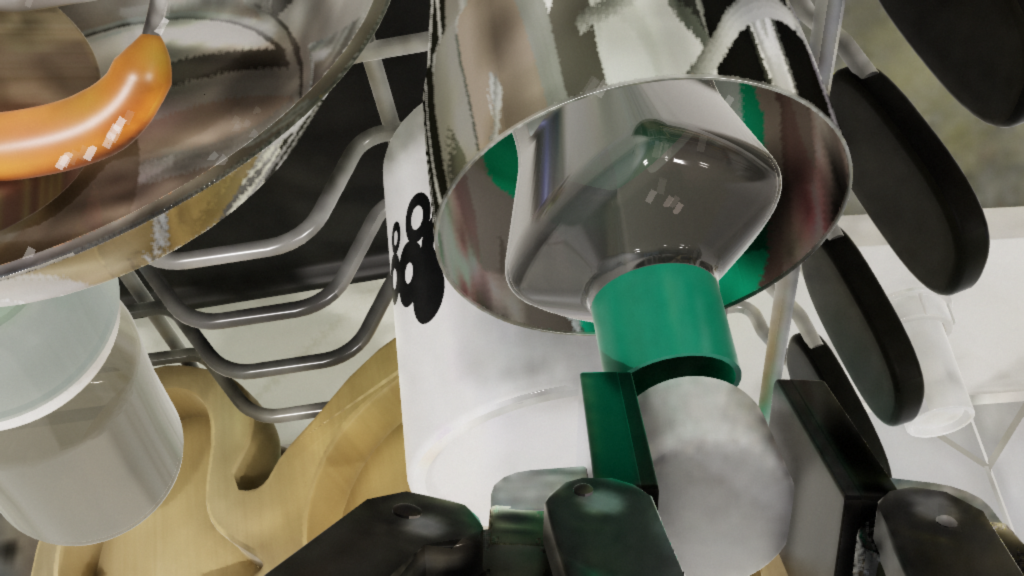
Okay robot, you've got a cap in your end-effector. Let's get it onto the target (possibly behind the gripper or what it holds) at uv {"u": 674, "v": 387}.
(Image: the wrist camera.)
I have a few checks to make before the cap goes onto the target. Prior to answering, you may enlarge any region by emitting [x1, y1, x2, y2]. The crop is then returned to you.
[430, 186, 820, 576]
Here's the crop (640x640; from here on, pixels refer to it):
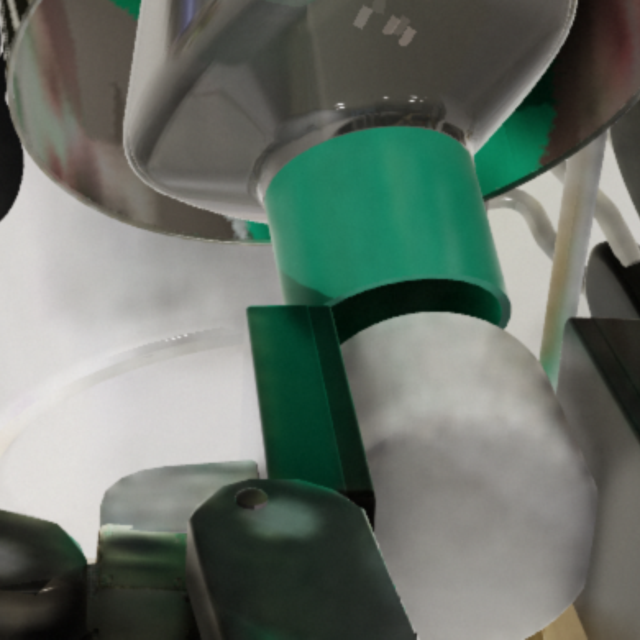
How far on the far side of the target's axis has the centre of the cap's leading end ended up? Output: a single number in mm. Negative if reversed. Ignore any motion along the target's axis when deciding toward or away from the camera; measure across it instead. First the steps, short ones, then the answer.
Leading end at (425, 428), target at (401, 331)
Gap along the axis ≈ 9.1 mm
Pushed straight on, it lands at (405, 338)
Its miss has a component of 8.1 px away from the camera
Scale that way ≈ 5.03 px/mm
Offset = 8.1 / 5.03 = 1.6 mm
Answer: +1.6
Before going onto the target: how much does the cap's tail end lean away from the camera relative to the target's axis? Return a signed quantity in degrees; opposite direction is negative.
-35
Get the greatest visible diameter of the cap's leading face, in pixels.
264
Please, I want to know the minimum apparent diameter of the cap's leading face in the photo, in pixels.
226
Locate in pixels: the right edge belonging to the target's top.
(512, 308)
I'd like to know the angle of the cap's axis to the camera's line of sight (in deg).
31
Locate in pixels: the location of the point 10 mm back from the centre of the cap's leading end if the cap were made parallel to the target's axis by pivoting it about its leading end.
(448, 533)
